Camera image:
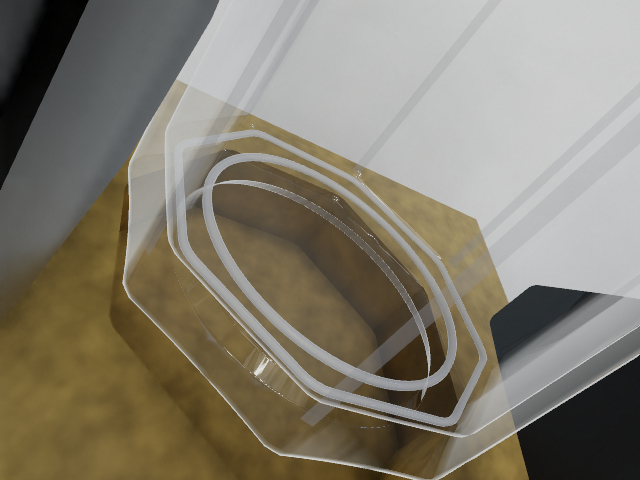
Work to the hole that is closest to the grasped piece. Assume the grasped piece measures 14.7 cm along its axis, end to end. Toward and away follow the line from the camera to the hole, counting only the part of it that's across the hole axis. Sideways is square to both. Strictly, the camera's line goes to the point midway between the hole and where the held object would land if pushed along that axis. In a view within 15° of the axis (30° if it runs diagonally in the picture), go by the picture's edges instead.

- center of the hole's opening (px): (303,302)
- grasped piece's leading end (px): (310,290)
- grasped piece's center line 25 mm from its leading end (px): (405,183)
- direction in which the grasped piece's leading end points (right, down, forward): [-0.58, 0.67, 0.46]
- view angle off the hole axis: 50 degrees
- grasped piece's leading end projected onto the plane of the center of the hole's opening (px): (286,314)

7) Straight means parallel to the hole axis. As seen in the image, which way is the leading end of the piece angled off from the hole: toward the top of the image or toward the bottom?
bottom

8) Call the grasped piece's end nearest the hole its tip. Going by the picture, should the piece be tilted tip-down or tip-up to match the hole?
tip-up

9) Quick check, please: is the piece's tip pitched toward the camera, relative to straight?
Yes

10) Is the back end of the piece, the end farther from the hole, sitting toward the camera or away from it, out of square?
Away from it

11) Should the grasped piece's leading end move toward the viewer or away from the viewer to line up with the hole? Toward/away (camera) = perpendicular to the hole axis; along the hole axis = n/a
away

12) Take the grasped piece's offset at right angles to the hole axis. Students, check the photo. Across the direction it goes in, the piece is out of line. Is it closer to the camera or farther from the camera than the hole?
Closer
